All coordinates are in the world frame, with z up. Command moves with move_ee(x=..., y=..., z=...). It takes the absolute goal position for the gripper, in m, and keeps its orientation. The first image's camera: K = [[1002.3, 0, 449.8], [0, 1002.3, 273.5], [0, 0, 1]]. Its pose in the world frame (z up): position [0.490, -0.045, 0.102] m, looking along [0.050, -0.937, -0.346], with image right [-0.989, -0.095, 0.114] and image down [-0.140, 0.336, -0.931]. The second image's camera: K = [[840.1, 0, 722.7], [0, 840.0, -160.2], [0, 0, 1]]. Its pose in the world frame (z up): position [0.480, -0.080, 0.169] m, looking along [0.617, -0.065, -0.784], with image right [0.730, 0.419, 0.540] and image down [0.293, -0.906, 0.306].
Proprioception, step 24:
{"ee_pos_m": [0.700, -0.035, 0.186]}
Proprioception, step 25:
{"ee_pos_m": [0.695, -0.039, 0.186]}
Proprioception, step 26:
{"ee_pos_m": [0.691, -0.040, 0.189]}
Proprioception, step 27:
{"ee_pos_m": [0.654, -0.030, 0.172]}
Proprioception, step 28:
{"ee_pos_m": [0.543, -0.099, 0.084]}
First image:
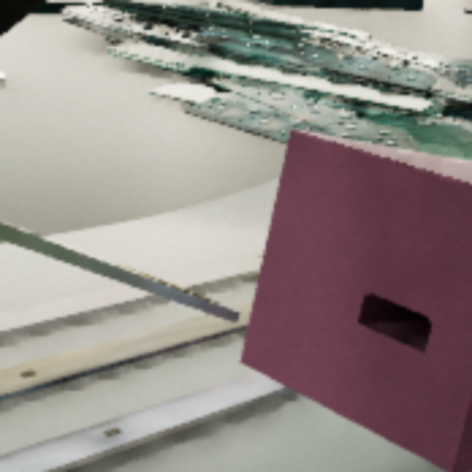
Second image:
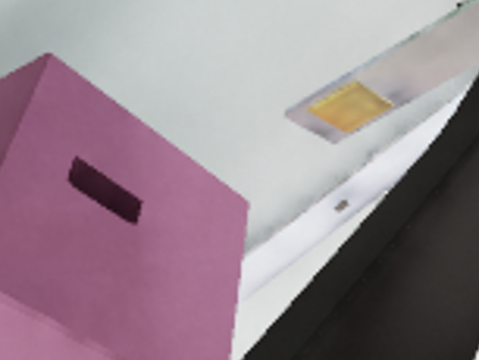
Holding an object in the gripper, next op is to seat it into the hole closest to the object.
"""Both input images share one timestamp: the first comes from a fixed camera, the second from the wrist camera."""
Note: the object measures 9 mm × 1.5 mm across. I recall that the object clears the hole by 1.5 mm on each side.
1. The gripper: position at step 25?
[0.695, -0.039, 0.186]
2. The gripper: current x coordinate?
0.543 m
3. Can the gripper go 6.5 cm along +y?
move_ee(x=0.543, y=-0.034, z=0.084)
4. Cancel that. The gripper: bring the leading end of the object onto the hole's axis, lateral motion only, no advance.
move_ee(x=0.536, y=-0.094, z=0.084)
